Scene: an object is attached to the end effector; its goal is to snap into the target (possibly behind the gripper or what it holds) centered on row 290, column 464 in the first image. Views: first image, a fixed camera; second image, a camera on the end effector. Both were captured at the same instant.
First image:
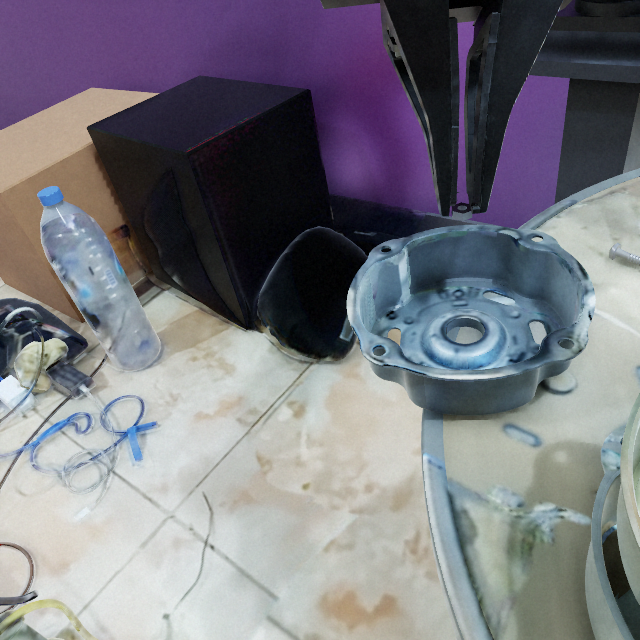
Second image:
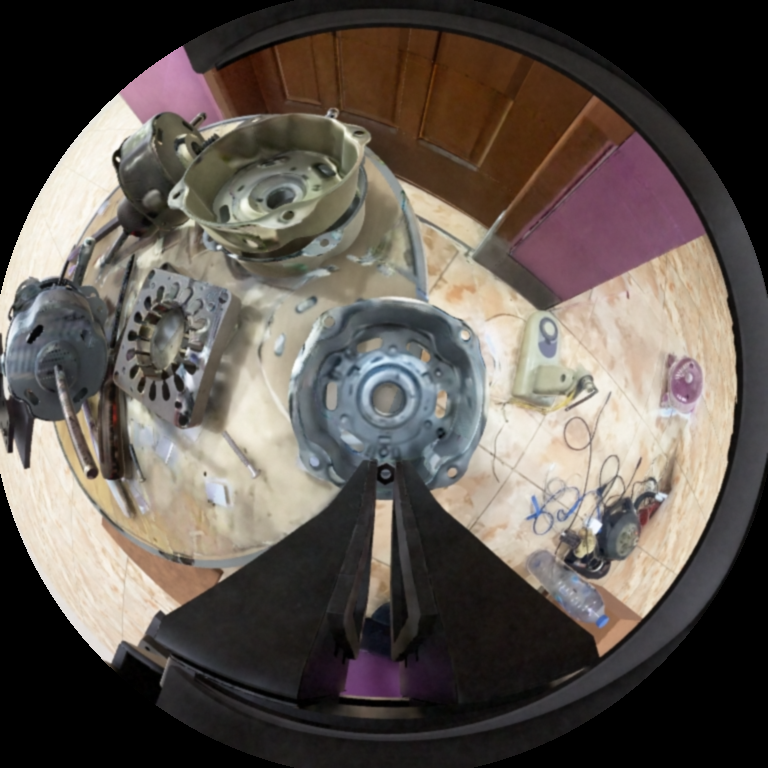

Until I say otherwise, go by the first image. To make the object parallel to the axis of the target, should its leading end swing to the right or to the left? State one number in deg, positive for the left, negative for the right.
-4

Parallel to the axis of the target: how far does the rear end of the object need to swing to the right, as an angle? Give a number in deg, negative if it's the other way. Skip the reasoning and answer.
-4

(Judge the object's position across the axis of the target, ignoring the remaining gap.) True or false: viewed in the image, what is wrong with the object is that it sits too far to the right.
False

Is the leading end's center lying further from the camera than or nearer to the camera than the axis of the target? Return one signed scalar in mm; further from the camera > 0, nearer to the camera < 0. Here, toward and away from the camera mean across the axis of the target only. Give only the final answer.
27
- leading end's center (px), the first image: [461, 215]
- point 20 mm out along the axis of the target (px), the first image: [464, 245]
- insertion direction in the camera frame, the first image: [0.17, 0.74, 0.65]
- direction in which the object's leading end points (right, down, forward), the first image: [0.11, 0.75, 0.65]
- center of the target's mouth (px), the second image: [391, 399]
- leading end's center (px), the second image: [385, 471]
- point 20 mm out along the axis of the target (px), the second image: [395, 400]
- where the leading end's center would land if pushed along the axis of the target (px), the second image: [383, 460]
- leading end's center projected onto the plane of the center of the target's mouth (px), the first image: [461, 249]

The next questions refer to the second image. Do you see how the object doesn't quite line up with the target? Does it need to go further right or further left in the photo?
It needs to go further right.

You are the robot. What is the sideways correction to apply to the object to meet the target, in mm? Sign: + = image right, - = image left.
+3 mm

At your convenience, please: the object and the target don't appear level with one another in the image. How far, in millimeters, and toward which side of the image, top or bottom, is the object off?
Toward the bottom, 26 mm

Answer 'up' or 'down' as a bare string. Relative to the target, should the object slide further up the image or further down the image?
up
